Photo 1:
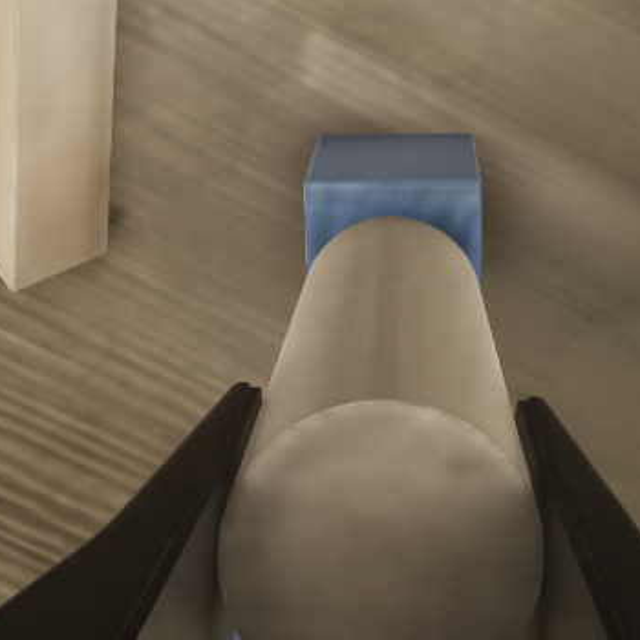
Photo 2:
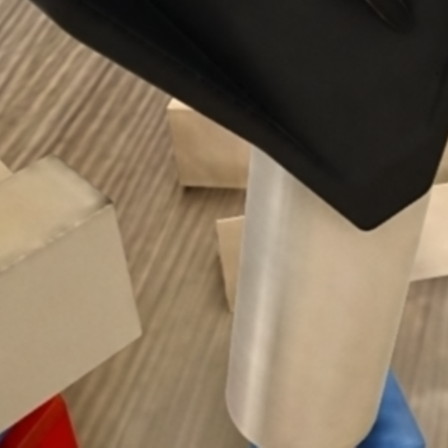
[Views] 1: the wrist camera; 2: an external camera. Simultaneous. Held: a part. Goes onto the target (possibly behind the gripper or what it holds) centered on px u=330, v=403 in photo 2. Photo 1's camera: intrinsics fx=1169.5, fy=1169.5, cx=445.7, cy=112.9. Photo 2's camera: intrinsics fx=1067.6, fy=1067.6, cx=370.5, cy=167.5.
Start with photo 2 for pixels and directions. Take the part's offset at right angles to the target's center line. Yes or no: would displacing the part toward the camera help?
No
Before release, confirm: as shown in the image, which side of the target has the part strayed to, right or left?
Left
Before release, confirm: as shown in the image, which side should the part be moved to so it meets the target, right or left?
Right
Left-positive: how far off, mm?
5 mm
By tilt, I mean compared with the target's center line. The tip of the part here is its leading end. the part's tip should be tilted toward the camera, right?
no
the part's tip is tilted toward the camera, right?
yes
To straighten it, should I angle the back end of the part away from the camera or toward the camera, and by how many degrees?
Toward the camera, 1.5 degrees
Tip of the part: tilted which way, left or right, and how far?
8.8° to the left
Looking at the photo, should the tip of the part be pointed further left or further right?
It should be pointed further right.
